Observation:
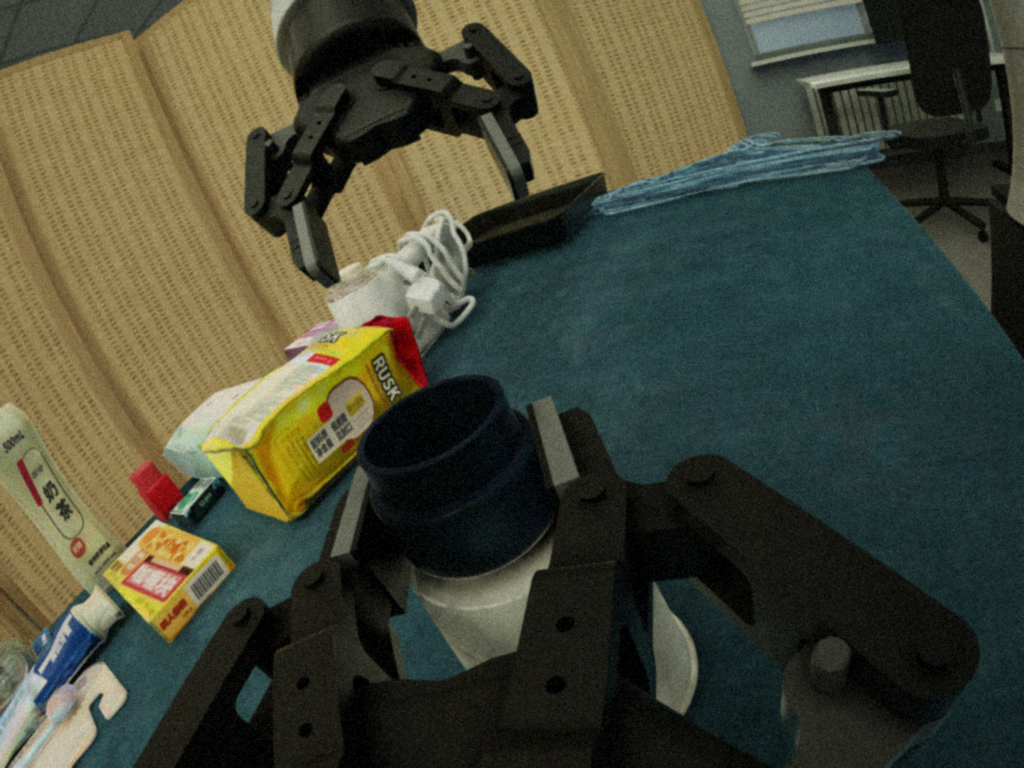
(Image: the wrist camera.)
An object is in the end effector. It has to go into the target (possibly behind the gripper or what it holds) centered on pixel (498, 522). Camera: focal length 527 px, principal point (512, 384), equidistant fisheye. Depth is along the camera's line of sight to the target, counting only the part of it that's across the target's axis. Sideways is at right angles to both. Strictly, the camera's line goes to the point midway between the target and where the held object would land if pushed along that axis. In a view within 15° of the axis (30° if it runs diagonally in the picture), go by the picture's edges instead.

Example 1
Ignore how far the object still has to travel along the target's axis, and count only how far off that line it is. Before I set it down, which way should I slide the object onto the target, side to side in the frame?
Right
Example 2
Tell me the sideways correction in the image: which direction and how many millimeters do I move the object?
Right, 3.1 mm
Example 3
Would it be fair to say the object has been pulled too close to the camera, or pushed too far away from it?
pushed
